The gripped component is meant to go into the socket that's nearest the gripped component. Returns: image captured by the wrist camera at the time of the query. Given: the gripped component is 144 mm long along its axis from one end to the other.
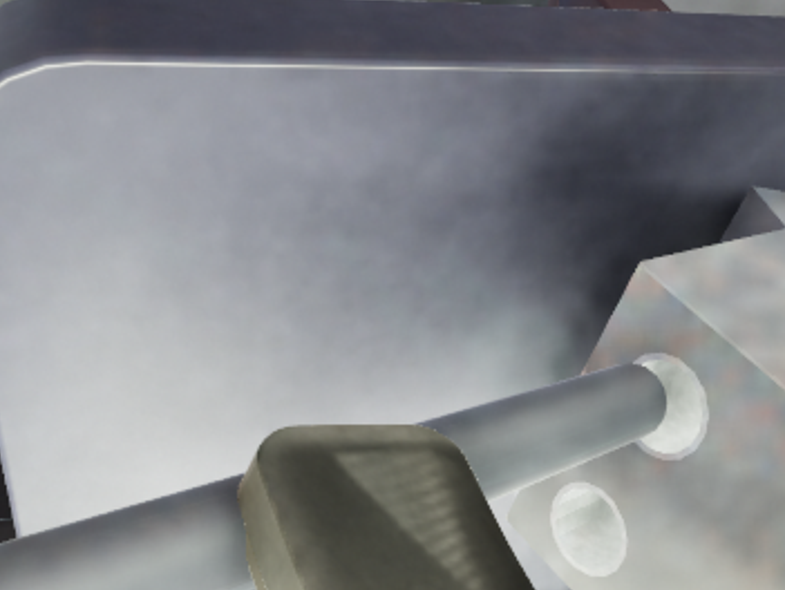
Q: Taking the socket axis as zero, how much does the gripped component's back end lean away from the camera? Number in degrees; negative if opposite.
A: -8
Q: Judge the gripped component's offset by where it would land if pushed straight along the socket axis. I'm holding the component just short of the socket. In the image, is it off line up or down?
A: up
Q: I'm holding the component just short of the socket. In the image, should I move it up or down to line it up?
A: down
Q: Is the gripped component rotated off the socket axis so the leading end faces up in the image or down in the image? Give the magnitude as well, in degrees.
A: down, 1°
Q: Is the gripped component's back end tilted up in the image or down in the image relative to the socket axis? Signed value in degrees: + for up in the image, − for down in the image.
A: 1
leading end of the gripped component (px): x=639, y=399
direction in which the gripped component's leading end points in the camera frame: [0.56, -0.19, 0.80]
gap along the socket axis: 5.0 mm
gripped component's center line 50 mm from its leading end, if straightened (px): x=374, y=502
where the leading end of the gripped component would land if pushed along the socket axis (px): x=658, y=391
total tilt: 8°
